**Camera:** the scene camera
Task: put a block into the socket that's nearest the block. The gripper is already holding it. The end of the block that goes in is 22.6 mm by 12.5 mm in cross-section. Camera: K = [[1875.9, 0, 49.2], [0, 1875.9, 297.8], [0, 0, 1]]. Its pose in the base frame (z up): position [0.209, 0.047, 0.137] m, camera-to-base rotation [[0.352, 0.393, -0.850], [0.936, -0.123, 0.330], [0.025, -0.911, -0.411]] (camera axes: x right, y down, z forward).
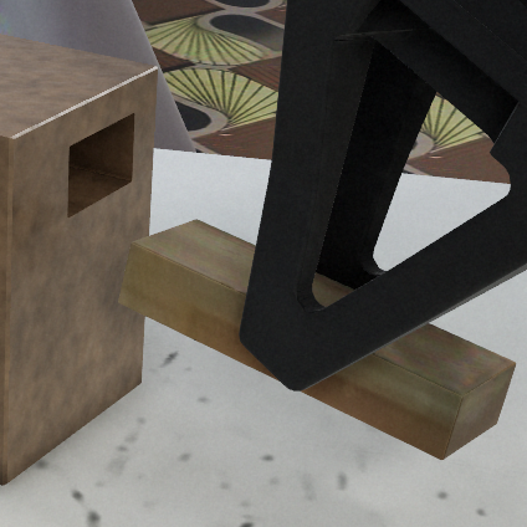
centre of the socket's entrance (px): x=101, y=164
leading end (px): x=157, y=259
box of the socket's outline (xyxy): [66, 112, 135, 218]
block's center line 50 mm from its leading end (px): x=392, y=369
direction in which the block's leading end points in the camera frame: [-0.78, -0.39, 0.49]
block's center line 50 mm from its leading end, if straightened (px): x=410, y=325
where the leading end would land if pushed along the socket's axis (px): x=81, y=239
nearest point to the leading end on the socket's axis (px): x=178, y=182

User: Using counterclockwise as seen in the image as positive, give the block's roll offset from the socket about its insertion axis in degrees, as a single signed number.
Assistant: -5.5

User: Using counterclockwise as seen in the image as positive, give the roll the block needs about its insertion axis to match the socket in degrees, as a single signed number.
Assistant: 5.5

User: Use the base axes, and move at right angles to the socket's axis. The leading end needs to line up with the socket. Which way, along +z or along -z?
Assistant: +z

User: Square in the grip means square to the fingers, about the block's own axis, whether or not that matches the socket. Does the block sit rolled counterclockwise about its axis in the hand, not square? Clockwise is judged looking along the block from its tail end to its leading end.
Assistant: yes

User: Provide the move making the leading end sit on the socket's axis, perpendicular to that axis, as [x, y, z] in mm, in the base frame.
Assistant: [-4.1, 5.4, 13.1]

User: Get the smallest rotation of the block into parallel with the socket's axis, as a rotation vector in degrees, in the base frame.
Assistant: [5, -6, 5]

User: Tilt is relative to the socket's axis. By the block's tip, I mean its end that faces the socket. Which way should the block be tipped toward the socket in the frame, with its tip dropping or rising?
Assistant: dropping

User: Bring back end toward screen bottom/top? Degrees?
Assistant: Toward screen top, 9.1°

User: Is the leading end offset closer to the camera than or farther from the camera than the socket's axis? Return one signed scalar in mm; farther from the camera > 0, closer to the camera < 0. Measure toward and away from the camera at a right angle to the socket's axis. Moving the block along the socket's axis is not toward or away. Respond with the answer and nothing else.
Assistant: -1

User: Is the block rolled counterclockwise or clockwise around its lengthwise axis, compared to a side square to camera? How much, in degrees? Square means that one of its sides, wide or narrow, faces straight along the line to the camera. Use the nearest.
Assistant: counterclockwise, 24.5°

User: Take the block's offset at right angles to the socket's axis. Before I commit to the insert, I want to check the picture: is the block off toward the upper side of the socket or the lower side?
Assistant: It's off toward the lower side in the picture.

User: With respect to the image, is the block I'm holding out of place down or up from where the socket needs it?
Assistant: down

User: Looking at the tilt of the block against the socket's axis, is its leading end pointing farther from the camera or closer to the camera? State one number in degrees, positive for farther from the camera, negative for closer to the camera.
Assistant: 1.7

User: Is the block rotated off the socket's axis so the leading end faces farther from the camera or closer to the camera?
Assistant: farther
